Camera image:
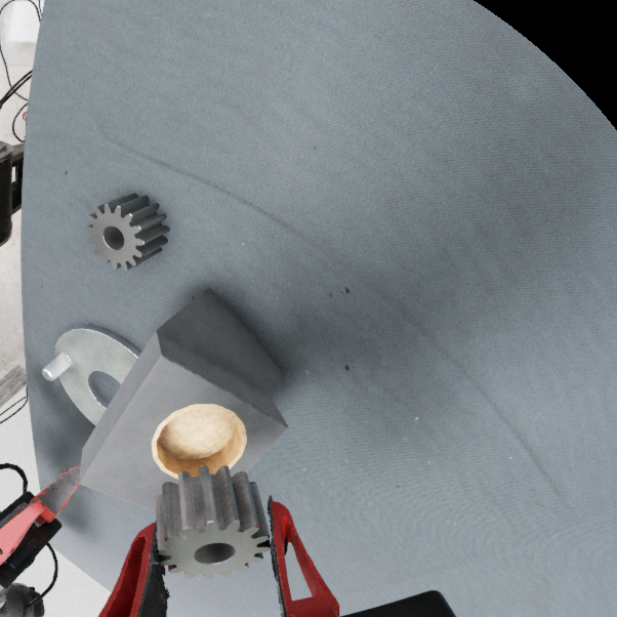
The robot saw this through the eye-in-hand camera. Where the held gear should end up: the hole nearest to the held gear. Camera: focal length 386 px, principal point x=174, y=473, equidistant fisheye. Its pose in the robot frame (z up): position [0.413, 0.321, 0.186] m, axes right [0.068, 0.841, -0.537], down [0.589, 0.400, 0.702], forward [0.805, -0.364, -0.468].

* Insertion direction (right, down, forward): [-0.12, -0.66, 0.74]

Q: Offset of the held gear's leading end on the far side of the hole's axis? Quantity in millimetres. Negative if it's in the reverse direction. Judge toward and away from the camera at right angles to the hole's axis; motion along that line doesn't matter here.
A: -8

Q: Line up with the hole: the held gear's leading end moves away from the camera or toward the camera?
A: Away
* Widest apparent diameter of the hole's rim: 87 px
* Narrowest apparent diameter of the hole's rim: 68 px

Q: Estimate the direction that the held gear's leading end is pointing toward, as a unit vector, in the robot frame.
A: [0.11, -0.59, -0.80]
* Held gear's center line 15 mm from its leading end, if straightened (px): x=214, y=527

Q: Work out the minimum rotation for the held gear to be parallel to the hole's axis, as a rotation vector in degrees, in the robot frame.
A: [-4, -5, 3]
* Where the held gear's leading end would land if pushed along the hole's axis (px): x=190, y=434
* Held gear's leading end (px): x=207, y=500

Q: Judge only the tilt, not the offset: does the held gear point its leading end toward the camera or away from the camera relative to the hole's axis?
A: Toward

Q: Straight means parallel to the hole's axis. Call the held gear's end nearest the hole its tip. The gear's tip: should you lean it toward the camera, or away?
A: away
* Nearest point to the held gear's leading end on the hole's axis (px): x=217, y=510

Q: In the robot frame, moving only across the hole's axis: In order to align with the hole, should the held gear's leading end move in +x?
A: Yes
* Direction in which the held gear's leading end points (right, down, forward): [-0.05, -0.74, 0.67]

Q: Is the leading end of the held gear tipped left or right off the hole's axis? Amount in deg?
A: 4.8 deg right
